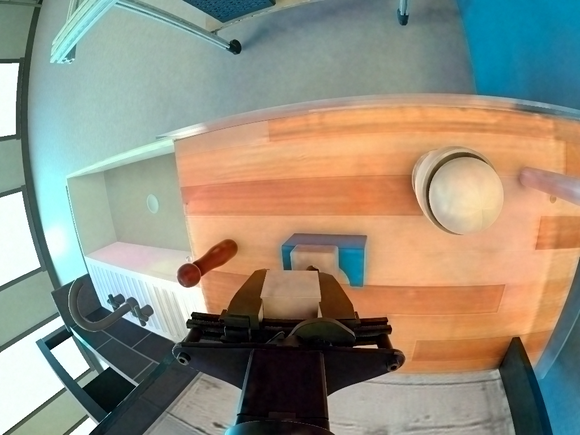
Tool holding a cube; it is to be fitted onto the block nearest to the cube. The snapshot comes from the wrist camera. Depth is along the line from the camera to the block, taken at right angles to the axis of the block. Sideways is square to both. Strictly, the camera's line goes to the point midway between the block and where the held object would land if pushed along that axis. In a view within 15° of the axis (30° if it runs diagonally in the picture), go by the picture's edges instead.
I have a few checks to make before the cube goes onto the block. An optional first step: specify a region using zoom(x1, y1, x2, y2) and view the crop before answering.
zoom(250, 230, 370, 350)
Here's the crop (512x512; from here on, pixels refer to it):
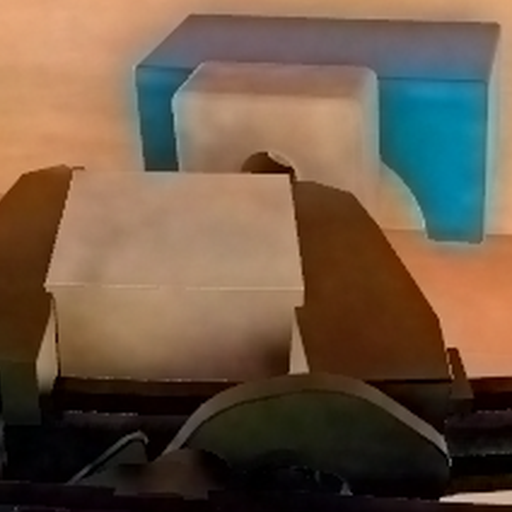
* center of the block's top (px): (268, 182)
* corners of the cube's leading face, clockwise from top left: (73, 169), (289, 173), (278, 341), (80, 336)
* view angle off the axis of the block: 32°
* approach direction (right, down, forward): [0.35, -0.27, 0.90]
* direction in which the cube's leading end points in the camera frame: [0.04, -0.27, 0.96]
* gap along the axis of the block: 2.00 cm
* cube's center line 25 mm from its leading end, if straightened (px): (111, 360)
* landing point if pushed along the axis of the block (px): (223, 195)
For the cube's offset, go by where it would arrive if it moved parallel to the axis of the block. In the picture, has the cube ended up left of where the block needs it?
Yes
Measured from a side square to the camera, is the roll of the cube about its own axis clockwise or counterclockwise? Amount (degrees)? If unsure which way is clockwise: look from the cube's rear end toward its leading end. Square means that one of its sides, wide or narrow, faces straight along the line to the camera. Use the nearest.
counterclockwise, 2°
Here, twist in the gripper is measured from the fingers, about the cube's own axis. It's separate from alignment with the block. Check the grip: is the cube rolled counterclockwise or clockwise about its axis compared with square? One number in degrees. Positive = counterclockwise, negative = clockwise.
0
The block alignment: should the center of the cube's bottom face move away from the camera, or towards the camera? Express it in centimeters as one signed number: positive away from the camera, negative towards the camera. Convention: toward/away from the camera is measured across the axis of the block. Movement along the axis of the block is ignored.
-0.64
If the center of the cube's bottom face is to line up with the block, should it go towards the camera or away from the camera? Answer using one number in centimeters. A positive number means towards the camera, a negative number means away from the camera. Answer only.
0.64
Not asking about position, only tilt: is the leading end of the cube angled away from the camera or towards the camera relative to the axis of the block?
away
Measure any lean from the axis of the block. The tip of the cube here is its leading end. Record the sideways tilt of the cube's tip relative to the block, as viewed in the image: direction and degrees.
Left, 16°
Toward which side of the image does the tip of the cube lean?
Left
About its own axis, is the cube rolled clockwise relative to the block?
yes
